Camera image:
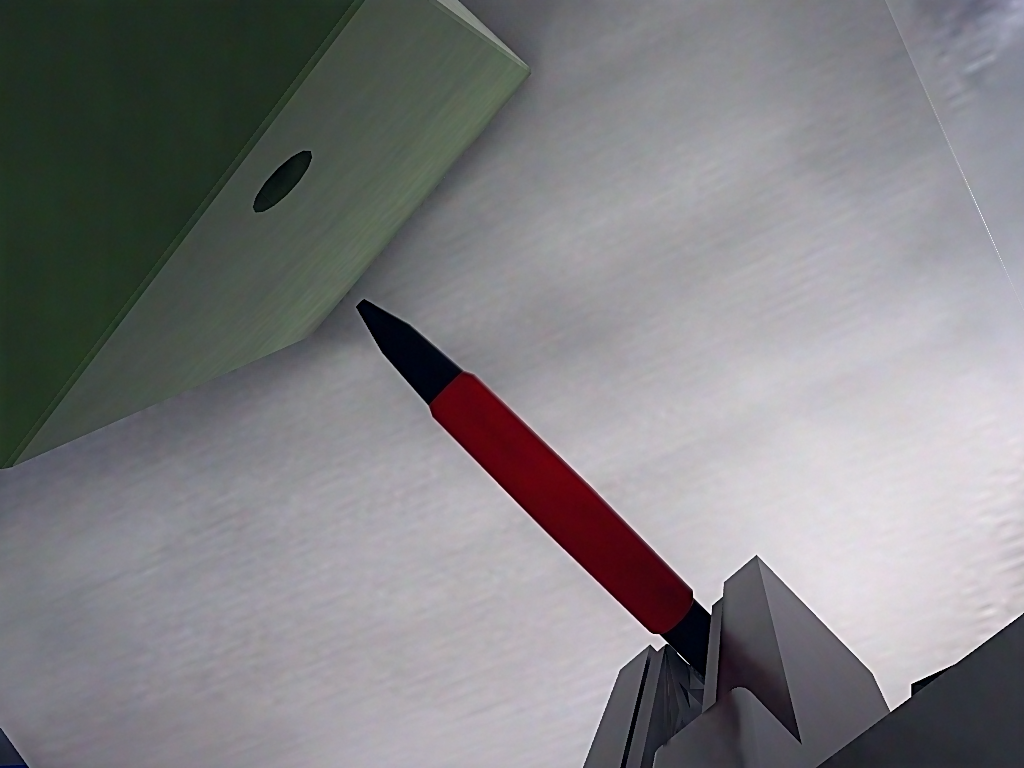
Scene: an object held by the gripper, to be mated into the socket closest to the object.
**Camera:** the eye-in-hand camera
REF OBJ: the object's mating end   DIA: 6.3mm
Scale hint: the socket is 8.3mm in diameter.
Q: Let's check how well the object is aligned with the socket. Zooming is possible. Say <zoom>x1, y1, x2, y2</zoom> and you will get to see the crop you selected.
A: <zoom>120, 50, 620, 550</zoom>
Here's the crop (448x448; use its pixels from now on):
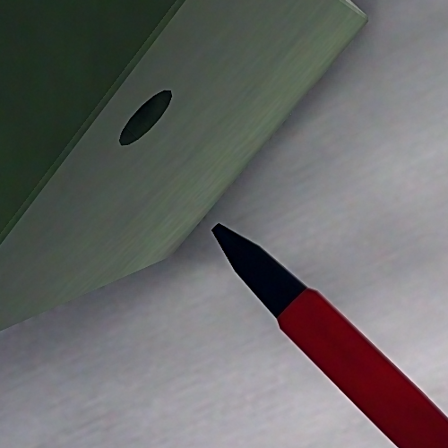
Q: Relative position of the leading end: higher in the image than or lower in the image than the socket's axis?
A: lower
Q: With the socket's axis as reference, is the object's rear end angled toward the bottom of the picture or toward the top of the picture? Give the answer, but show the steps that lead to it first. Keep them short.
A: Leading end at (215, 226)
30 mm back along its center line: (407, 417)
If it were straight, that would be at (413, 410)
The difference has a component of 8.7 px toward the bottom of the picture
At about 9.0 px/mm, that's 8.7 / 9.0 = 1.0 mm
Its rear end leans asin(1.0 / 30) = 2° that way, so its leading end points toward the top of the picture
Answer: down
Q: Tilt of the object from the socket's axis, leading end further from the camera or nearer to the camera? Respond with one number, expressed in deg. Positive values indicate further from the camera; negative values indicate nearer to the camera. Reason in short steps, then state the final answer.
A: If it were straight, the object would be seen about 81° from end-on
It's seen about 80° from end-on
Its rear end leans 81 - 80 = 1° nearer to the camera, so its leading end points further from the camera
Answer: 1
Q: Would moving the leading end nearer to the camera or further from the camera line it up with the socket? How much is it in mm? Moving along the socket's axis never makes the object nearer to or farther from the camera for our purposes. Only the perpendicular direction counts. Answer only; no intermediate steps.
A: further, 1.7 mm
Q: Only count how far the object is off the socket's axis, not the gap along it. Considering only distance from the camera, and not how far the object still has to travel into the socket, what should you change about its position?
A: Move it farther from the camera
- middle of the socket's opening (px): (145, 118)
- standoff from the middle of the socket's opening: 14.3 mm
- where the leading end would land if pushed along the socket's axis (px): (120, 138)
